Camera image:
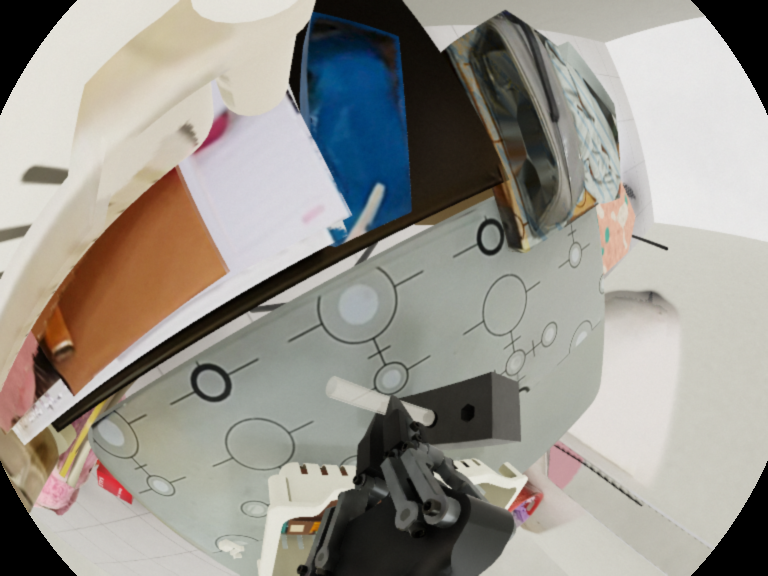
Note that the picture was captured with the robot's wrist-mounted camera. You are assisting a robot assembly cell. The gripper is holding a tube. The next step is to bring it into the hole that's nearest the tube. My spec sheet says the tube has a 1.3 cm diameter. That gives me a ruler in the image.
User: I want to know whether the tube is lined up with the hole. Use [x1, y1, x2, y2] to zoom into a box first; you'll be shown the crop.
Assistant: [360, 370, 460, 470]
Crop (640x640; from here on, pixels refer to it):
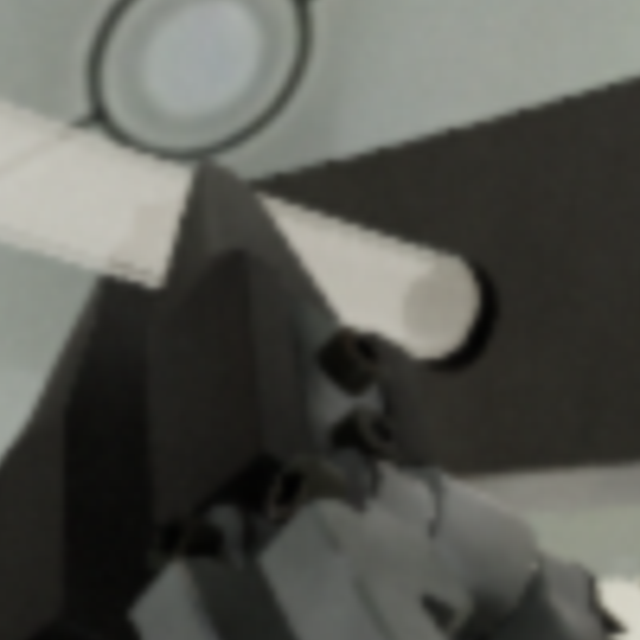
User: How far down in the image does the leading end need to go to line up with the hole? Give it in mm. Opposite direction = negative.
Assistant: 0.7
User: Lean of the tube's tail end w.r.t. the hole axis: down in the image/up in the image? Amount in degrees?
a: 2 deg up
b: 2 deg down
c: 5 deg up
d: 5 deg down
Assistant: a
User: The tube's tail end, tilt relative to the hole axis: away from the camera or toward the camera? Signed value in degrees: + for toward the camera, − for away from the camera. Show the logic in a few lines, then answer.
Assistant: If it were straight, the tube would be seen about 49° from end-on
It's seen about 40° from end-on
Its tail end leans 49 - 40 = 9° toward the camera, so its leading end points away from the camera
Final answer: 9
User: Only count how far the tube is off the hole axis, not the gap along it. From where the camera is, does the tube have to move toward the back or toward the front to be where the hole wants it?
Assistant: front
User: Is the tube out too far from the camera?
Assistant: Yes
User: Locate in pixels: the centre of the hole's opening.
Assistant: (456, 317)
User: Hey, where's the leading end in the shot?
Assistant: (434, 307)
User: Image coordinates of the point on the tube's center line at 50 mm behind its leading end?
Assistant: (127, 213)
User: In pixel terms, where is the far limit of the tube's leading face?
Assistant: (395, 297)
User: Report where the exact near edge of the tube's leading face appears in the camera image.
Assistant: (475, 316)
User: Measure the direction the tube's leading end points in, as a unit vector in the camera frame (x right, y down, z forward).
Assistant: [0.72, 0.48, 0.51]
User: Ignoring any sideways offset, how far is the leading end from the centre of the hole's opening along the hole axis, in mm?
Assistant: 2.0 mm
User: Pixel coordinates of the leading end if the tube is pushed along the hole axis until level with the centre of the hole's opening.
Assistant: (446, 309)
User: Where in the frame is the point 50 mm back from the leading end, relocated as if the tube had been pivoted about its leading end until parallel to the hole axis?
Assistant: (82, 217)
